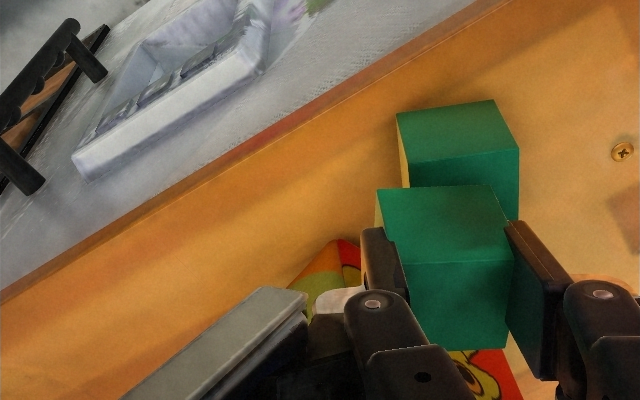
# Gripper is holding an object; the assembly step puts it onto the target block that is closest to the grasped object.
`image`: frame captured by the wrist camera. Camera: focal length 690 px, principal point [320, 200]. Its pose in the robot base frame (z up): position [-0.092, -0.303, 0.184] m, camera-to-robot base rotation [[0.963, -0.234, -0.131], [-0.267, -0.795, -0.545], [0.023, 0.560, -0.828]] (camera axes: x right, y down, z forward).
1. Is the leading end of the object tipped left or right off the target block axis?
left
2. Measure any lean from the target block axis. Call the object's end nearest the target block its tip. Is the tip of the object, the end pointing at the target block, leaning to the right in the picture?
No
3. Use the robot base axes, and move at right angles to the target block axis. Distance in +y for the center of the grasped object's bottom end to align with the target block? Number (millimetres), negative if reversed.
0.6
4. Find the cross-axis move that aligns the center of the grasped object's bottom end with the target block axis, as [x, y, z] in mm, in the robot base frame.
[11.6, 0.6, 0.0]
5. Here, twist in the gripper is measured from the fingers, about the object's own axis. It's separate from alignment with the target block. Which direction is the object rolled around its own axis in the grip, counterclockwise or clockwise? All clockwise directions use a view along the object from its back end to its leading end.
clockwise
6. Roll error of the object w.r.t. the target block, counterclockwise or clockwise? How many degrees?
clockwise, 8.4°
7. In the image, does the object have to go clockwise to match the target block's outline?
No.
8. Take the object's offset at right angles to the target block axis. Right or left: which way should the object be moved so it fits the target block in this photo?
right
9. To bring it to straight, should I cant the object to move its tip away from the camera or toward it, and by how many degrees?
Tip away from the camera, 2.5°
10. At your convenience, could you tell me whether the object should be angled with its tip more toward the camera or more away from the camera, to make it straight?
Away
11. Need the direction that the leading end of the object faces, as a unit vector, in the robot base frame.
[-0.03, 0.04, -1.00]
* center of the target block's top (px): [465, 201]
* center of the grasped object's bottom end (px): [428, 231]
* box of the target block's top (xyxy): [407, 147, 520, 250]
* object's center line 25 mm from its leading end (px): [448, 297]
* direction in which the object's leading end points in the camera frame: [-0.07, -0.58, 0.81]
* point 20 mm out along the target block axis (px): [481, 246]
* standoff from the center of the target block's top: 8.3 mm
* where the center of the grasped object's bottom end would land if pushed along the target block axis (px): [423, 213]
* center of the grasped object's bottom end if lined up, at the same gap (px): [471, 219]
